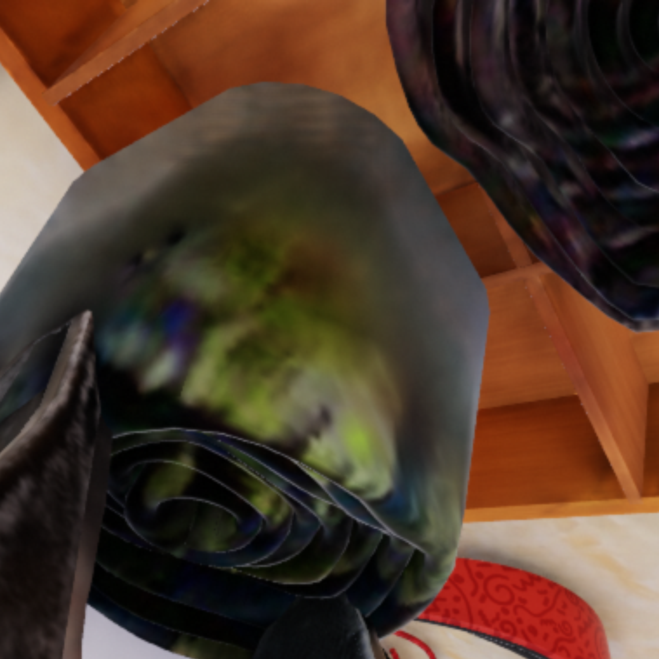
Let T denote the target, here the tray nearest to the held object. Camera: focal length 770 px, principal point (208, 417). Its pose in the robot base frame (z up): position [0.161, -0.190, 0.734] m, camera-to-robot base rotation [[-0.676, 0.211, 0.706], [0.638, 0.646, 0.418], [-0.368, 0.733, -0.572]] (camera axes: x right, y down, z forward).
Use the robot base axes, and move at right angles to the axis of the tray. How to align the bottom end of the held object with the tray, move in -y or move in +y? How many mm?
-y, 7.3 mm

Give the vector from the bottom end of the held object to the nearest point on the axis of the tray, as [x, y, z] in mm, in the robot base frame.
[5.5, -7.3, 0.0]

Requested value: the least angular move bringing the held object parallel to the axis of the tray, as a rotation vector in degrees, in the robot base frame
[5, 2, 0]

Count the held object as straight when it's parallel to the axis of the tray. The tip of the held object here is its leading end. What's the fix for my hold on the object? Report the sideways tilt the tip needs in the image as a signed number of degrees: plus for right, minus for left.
5°

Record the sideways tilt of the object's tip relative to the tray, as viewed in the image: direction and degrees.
Left, 5°

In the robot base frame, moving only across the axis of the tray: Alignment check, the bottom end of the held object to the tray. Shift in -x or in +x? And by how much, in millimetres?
+x, 5.5 mm
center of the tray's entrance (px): (278, 182)
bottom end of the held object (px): (269, 285)
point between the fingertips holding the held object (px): (173, 505)
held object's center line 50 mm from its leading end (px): (197, 487)
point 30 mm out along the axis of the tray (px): (232, 262)
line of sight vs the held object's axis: 46°
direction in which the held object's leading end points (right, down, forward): [0.29, -0.78, 0.55]
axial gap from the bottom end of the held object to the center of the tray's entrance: 32.4 mm
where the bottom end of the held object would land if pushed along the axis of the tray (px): (314, 196)
